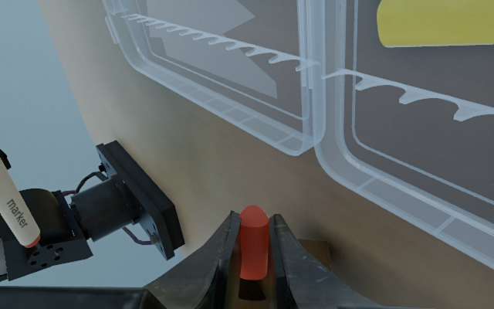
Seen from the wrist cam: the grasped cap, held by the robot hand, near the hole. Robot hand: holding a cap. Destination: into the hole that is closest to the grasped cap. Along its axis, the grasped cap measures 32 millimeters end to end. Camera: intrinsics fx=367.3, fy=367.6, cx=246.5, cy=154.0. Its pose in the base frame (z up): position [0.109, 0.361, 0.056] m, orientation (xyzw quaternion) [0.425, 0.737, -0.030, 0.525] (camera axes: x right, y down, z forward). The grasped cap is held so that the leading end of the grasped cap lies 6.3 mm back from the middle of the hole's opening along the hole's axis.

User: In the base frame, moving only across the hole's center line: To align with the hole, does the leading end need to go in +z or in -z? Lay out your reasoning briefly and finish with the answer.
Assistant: Move right ≈ 1.4 mm, along [0.00, 0.77, -0.64]
Move away from the camera ≈ -3.1 mm, along [0.00, -0.64, -0.77]
z: 1.4 × -0.64 + -3.1 × -0.77 = 1.5 mm
So: +z

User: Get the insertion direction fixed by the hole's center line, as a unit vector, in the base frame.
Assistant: [1.00, 0.00, 0.00]

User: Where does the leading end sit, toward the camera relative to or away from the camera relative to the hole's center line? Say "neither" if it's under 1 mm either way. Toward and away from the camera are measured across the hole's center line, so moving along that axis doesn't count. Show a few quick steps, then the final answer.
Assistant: Leading end at (252, 268), hole at (252, 282)
Gap along the axis ≈ 6.3 mm
Pushed straight in, it lands at (250, 274)
Its miss has a component of 6.7 px away from the camera
Scale that way ≈ 2.2 px/mm
Offset = 6.7 / 2.2 = 3.0 mm
So: away

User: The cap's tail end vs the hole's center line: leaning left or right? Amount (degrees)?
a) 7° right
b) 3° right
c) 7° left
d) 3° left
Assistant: c

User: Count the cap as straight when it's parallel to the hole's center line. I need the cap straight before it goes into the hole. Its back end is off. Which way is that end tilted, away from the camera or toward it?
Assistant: Away from the camera.

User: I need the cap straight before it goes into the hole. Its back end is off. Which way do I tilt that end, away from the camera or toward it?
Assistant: Toward the camera.

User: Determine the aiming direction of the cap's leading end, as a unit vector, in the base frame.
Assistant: [0.98, 0.21, 0.05]

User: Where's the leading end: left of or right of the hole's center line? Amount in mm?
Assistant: 1.4 mm left

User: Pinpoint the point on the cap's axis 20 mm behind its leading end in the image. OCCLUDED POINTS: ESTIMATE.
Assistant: (252, 238)

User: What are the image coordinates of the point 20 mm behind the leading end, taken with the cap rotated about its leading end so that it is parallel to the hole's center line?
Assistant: (257, 246)
